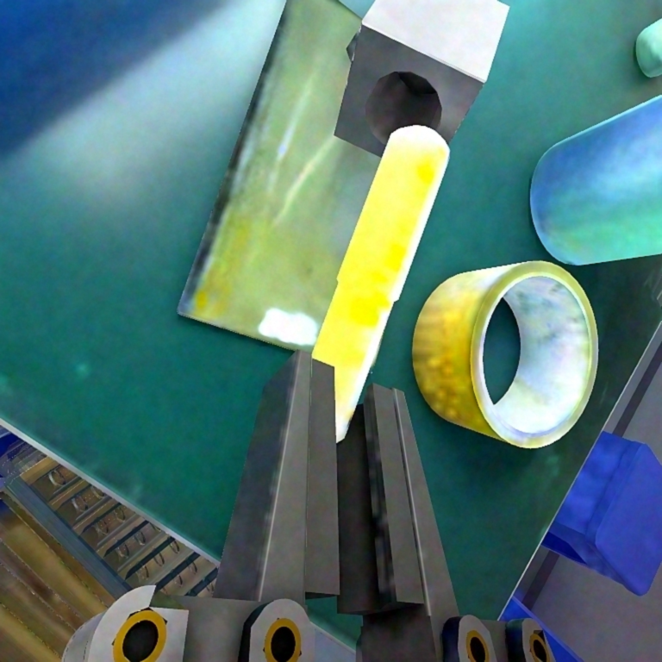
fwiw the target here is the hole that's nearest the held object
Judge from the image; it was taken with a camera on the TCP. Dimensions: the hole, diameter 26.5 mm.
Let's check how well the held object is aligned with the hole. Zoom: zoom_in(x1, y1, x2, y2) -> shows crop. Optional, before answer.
zoom_in(260, 40, 620, 400)
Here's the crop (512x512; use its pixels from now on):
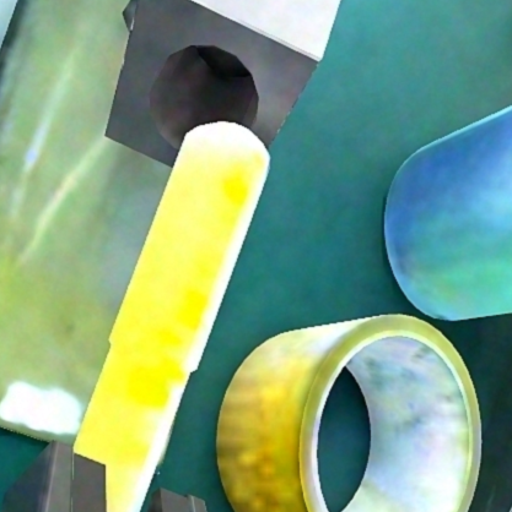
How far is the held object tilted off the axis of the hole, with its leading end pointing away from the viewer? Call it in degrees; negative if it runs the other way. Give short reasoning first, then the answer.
If it were straight, the held object would be seen about 35° from end-on
It's seen about 57° from end-on
Its rear end leans 57 - 35 = 22° away from the viewer, so its leading end points toward the viewer
=> -22
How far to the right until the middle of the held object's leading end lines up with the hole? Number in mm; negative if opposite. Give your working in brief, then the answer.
Leading end at (229, 144), hole at (202, 106)
Gap along the axis ≈ 9.1 mm
Pushed straight in, it lands at (239, 121)
Its miss has a component of 40.0 px to the right
Scale that way ≈ 4.14 px/mm
Offset = 40.0 / 4.14 = 9.7 mm
=> -9.7
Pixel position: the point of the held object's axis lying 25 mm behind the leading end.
(193, 241)
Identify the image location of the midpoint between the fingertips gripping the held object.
(104, 508)
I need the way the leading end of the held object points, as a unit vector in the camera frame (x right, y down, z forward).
[0.35, -0.94, 0.06]
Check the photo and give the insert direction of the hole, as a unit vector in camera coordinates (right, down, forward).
[0.35, -0.83, 0.42]
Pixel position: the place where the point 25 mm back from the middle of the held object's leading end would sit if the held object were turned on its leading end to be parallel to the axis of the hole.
(200, 215)
